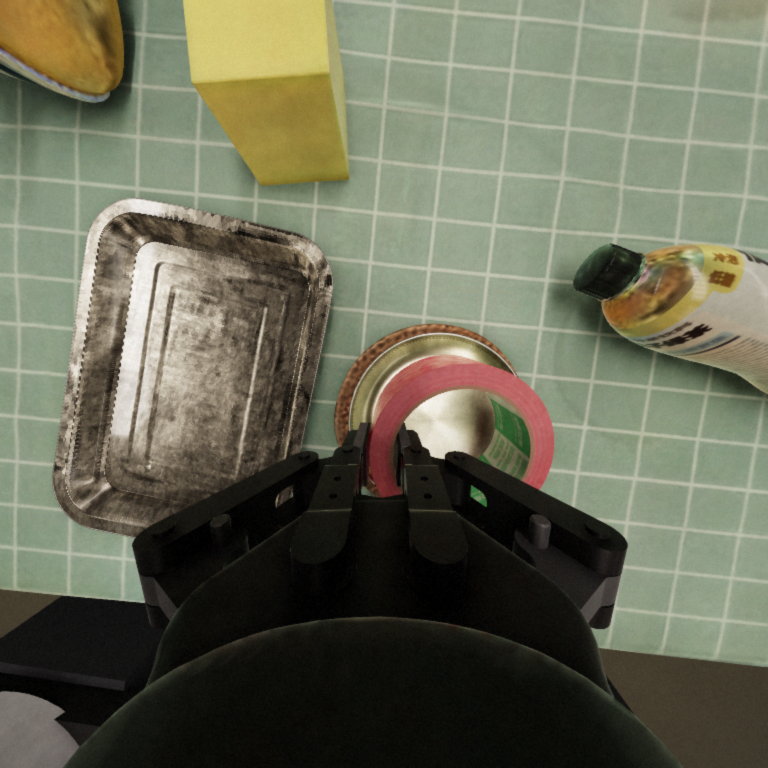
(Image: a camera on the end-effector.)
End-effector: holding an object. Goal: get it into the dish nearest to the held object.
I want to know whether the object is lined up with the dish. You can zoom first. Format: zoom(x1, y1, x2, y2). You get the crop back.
zoom(280, 280, 570, 570)
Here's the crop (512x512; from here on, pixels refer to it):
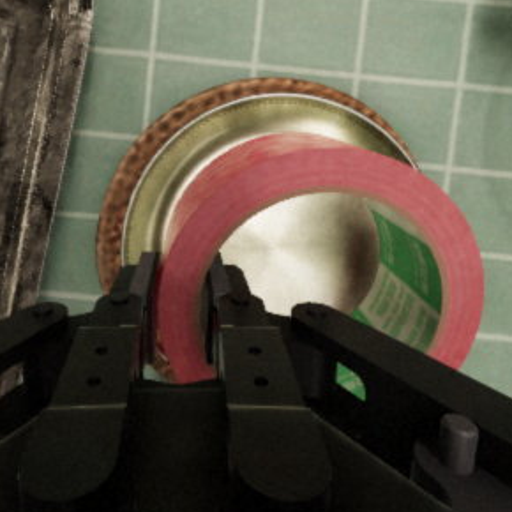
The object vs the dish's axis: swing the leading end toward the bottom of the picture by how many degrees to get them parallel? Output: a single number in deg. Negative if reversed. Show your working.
Leading end at (287, 257)
30 mm back along its center line: (308, 291)
If it were straight, that would be at (308, 277)
The difference has a component of 14.6 px toward the bottom of the picture
At about 2.91 px/mm, that's 14.6 / 2.91 = 5.0 mm
Its rear end leans asin(5.0 / 30) = 10° that way, so its leading end points toward the top of the picture
So: +10
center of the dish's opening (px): (280, 254)
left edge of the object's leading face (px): (162, 257)
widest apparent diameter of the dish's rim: 308 px
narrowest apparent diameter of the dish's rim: 302 px
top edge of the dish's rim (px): (282, 98)
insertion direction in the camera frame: [0.01, -0.06, 1.00]
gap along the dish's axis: 10.4 mm
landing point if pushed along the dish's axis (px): (281, 251)
